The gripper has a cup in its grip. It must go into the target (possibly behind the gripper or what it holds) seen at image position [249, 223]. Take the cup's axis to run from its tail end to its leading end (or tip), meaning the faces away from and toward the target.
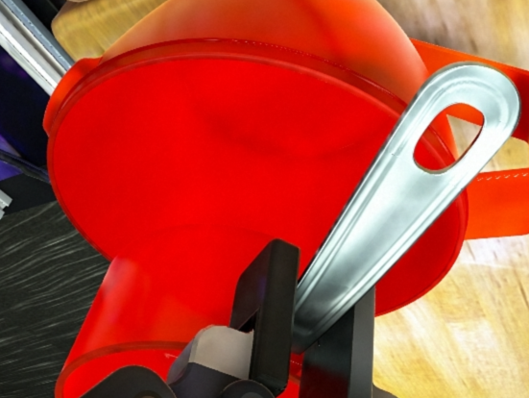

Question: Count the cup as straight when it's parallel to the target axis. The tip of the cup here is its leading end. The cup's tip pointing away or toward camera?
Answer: away
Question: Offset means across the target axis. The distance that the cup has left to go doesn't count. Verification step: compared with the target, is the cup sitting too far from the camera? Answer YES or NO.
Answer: YES
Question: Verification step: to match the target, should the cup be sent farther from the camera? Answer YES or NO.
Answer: NO
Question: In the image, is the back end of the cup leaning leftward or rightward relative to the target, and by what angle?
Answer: Rightward, 2°
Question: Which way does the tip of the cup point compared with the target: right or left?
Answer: Left
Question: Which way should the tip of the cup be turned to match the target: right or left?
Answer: Right
